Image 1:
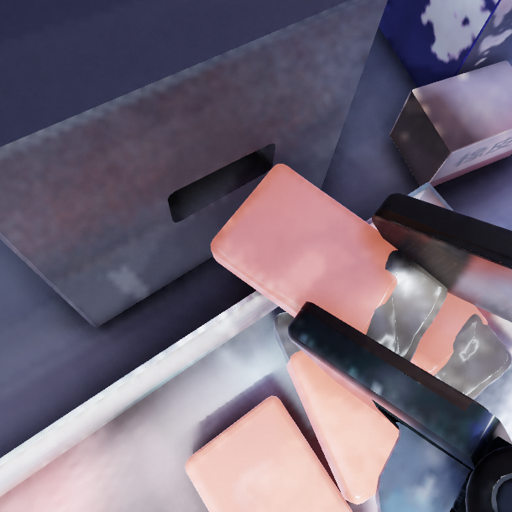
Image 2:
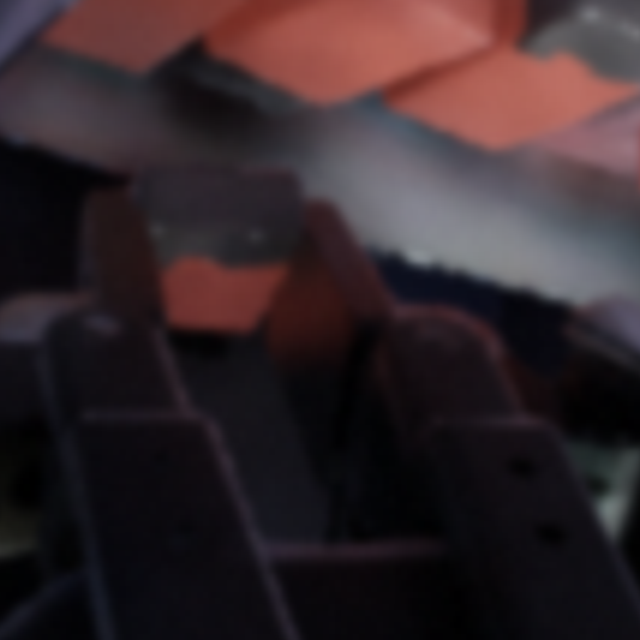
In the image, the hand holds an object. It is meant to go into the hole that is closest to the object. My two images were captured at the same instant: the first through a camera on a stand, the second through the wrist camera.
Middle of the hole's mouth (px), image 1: (224, 181)
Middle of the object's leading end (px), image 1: (244, 207)
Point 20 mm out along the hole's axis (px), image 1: (283, 259)
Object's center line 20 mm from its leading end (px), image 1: (326, 265)
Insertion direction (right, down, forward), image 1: [-0.62, -0.75, 0.24]
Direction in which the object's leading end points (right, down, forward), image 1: [-0.81, -0.58, 0.02]
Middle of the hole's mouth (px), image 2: (165, 306)
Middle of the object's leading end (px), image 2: (182, 295)
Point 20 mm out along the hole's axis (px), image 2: (222, 288)
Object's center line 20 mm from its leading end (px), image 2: (199, 256)
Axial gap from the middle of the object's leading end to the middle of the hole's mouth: 0.65 cm
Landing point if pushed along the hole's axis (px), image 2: (164, 300)
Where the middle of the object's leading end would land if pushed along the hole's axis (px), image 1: (226, 182)
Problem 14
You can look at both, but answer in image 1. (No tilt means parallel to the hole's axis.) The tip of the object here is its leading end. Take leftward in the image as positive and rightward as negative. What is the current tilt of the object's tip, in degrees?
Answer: 17°
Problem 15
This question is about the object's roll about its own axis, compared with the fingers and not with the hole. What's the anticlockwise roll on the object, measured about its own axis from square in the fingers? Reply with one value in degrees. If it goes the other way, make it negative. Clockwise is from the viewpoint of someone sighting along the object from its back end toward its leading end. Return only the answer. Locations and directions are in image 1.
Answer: 0
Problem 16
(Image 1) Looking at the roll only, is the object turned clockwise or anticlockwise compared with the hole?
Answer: Anticlockwise
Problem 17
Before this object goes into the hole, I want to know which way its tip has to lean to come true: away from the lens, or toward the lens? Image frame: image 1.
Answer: Away from the lens
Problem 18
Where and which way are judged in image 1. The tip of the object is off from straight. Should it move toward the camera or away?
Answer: away
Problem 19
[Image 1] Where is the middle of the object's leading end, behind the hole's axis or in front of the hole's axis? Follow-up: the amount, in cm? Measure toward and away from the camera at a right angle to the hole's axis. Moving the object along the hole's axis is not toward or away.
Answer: 0.08 cm behind
